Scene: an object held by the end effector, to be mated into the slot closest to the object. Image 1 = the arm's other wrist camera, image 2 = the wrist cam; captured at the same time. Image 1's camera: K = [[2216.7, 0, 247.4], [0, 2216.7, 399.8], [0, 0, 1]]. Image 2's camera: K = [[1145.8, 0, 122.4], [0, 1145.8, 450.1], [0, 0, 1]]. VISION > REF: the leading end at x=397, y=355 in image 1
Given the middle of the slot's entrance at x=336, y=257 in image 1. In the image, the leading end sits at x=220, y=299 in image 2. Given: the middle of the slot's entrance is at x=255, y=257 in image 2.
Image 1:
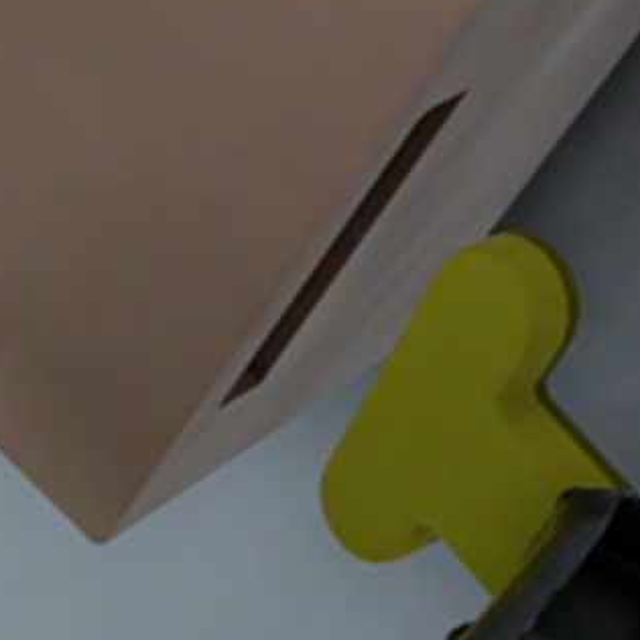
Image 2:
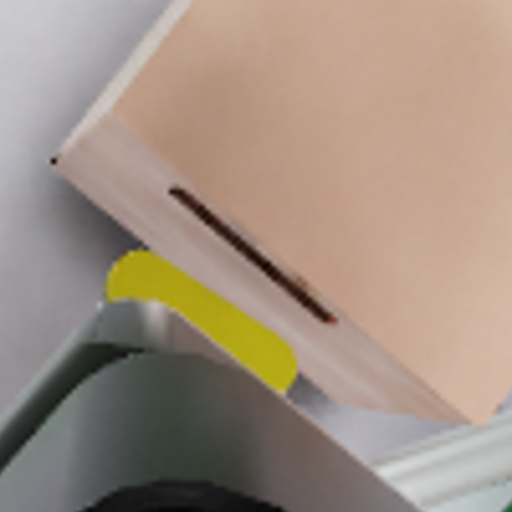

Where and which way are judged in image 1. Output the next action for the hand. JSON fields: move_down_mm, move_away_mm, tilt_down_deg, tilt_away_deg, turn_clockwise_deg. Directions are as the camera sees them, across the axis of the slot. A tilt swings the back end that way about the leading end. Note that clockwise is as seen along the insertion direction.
{"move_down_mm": -1.7, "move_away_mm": 1.1, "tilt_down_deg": -5, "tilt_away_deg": 10, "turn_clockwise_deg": 7}
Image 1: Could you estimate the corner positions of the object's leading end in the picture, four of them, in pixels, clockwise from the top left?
x=453, y=230, x=506, y=211, x=348, y=464, x=298, y=486
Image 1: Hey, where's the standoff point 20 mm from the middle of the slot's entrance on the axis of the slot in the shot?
x=601, y=502
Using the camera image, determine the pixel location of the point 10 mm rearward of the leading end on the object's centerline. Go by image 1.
x=514, y=487
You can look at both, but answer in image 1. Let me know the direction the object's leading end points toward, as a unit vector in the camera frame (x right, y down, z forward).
[-0.60, -0.71, 0.36]
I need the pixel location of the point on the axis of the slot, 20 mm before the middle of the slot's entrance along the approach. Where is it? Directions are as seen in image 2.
x=147, y=402
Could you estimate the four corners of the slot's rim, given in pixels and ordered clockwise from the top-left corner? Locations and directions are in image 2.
x=166, y=190, x=179, y=184, x=343, y=324, x=325, y=325
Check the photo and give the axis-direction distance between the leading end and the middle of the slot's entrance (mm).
6.5 mm
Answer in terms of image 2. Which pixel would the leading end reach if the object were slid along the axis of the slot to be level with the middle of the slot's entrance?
x=255, y=252
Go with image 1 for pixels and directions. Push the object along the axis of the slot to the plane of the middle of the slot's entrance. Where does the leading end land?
x=312, y=276
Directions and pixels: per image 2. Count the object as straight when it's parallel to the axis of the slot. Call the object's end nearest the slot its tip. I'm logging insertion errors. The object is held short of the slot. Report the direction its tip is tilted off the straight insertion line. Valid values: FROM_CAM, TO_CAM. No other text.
FROM_CAM
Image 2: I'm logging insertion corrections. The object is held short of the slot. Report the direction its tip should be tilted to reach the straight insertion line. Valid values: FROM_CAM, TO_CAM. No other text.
TO_CAM
